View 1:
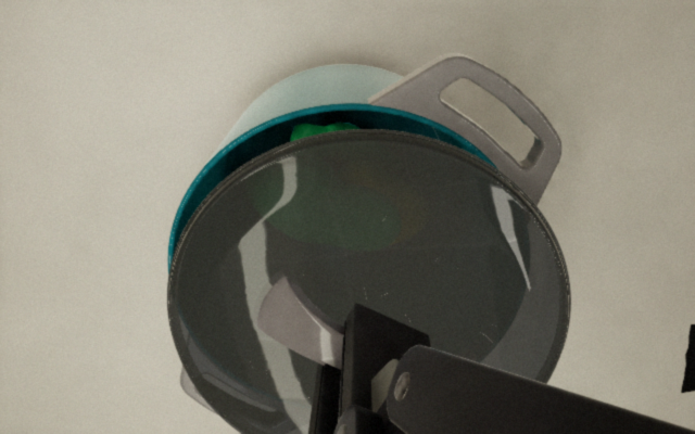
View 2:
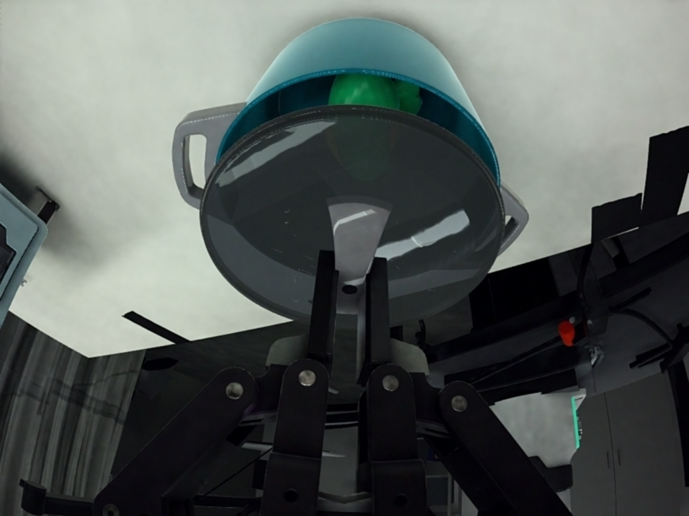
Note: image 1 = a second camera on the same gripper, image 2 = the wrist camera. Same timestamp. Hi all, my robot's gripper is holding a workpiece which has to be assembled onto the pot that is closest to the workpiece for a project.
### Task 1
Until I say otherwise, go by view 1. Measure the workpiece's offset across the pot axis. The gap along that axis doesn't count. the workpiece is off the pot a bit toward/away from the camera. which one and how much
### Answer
away, 2.6 mm
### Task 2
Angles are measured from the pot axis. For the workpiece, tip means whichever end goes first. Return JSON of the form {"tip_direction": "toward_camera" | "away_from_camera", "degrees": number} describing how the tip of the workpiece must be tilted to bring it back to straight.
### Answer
{"tip_direction": "toward_camera", "degrees": 3}
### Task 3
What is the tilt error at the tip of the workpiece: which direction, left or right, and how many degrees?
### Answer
Right, 3°
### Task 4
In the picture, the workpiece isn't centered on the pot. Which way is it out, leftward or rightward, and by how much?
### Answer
Rightward, 4.0 mm
